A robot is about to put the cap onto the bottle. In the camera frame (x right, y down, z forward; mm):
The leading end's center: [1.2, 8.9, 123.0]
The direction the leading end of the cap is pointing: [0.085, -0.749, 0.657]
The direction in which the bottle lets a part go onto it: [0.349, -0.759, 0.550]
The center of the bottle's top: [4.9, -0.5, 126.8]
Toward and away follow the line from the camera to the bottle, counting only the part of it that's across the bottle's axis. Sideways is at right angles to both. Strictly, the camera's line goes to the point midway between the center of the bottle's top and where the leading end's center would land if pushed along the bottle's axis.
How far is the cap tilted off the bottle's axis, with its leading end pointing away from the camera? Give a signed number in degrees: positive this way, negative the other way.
8.6
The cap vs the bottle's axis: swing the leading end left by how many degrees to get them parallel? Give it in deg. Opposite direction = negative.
-14.0
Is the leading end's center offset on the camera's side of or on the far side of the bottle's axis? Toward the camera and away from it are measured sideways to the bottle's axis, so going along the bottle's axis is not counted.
far side
